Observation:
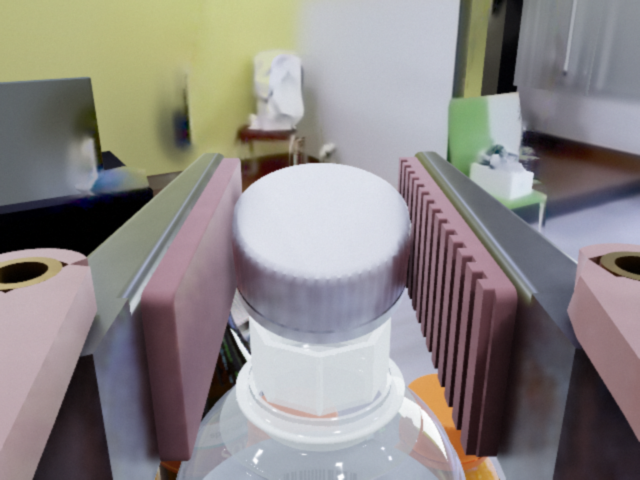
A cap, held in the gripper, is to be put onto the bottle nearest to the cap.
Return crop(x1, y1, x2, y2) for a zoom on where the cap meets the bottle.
crop(180, 140, 440, 400)
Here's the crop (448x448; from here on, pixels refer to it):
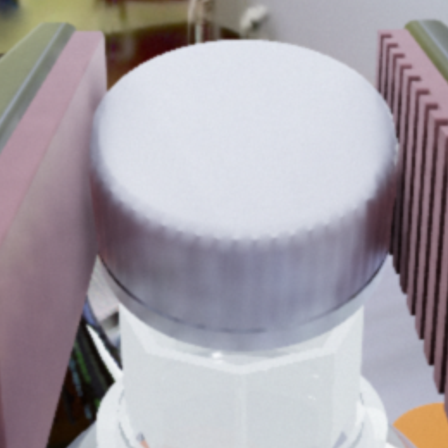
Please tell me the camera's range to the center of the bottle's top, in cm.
10.5 cm
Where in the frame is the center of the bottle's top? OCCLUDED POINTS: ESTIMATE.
(241, 305)
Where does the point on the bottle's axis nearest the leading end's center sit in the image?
(241, 253)
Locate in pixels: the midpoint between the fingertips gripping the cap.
(240, 119)
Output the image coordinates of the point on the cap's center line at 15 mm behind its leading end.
(243, 124)
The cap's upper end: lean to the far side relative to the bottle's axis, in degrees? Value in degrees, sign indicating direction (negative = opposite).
-20
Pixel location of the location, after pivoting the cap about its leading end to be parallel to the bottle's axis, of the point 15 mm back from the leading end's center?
(242, 98)
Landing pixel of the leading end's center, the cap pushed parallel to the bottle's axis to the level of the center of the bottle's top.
(242, 285)
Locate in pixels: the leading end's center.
(242, 234)
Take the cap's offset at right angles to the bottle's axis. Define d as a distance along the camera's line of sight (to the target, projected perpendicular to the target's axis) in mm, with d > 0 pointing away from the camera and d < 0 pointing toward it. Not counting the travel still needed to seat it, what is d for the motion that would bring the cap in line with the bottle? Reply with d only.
-4.2
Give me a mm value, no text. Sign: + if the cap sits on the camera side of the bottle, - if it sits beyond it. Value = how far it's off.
-4.2
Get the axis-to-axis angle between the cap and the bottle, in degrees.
20°
